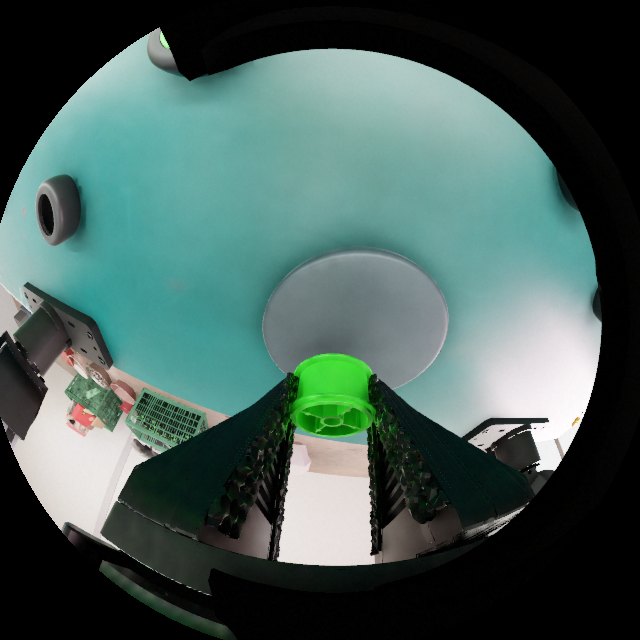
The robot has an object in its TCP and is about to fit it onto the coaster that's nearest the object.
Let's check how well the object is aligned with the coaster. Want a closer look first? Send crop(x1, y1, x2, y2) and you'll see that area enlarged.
crop(200, 130, 530, 460)
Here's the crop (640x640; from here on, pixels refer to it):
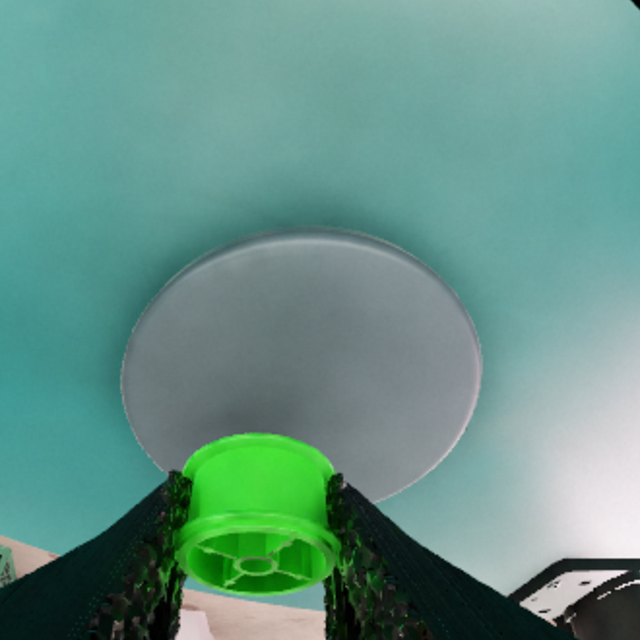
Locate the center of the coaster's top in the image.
[306, 420]
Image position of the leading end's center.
[259, 480]
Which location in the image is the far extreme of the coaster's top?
[304, 505]
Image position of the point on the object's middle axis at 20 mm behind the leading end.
[256, 558]
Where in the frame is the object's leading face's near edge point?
[253, 427]
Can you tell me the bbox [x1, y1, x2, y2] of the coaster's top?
[161, 288, 446, 504]
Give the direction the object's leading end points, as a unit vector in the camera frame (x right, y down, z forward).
[0.07, -0.62, 0.78]
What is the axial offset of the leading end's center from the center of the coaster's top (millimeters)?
24.4 mm
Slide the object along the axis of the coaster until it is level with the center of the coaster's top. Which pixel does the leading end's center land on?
[260, 408]
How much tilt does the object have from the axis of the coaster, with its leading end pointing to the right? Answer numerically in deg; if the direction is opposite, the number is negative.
0.5
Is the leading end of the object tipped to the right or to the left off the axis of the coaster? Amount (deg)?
Right, 0.5°
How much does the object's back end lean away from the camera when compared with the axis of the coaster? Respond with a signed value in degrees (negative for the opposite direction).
1.1
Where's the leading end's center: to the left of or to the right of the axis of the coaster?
Left
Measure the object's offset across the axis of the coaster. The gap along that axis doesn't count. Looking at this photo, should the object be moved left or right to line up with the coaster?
It should be moved right.
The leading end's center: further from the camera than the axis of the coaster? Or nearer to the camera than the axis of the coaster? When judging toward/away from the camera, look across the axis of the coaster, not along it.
Nearer
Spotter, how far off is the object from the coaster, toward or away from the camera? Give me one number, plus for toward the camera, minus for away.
+5.0 mm
